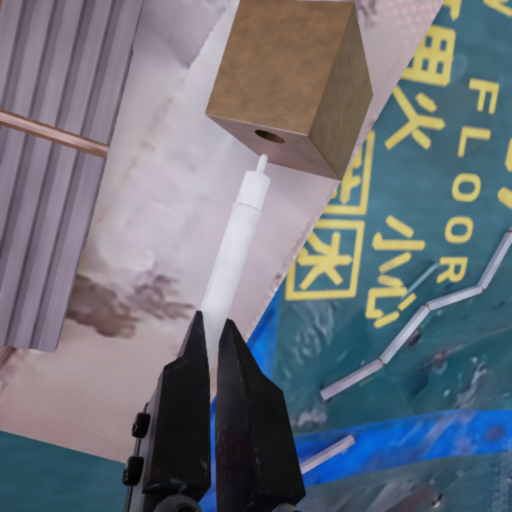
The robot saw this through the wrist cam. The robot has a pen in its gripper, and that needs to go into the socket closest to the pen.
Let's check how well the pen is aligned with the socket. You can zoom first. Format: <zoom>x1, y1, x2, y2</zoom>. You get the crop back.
<zoom>170, 80, 360, 270</zoom>
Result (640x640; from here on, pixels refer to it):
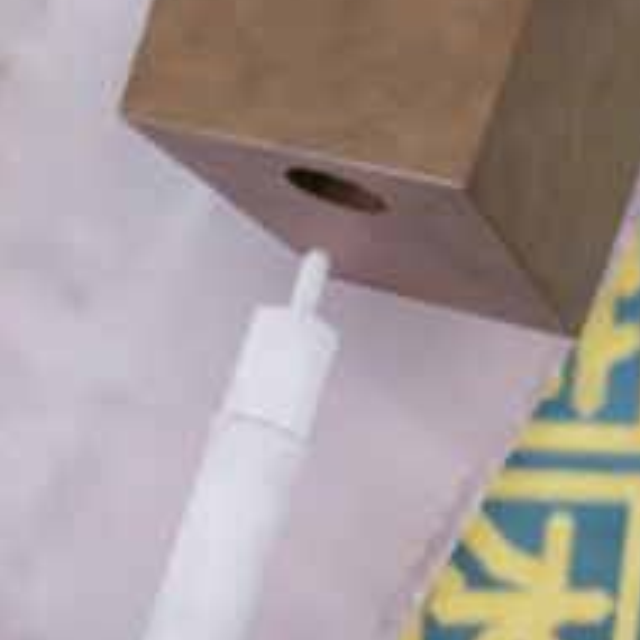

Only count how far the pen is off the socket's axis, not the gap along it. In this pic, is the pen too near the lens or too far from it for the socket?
Too near

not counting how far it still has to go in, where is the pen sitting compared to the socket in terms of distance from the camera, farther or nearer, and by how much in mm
nearer, 5.0 mm

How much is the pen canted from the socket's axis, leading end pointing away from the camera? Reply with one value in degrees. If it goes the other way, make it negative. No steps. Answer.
+9

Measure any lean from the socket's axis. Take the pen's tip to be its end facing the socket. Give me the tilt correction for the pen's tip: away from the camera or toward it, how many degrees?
Toward the camera, 9°
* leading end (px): [320, 251]
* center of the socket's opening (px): [337, 191]
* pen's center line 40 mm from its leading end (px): [206, 600]
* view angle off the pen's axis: 70 degrees
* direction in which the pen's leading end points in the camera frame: [0.31, -0.95, 0.05]
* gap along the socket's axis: 7.7 mm
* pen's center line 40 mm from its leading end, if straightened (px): [205, 597]
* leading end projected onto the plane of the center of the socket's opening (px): [343, 182]
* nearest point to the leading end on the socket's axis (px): [315, 258]
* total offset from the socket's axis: 5.0 mm
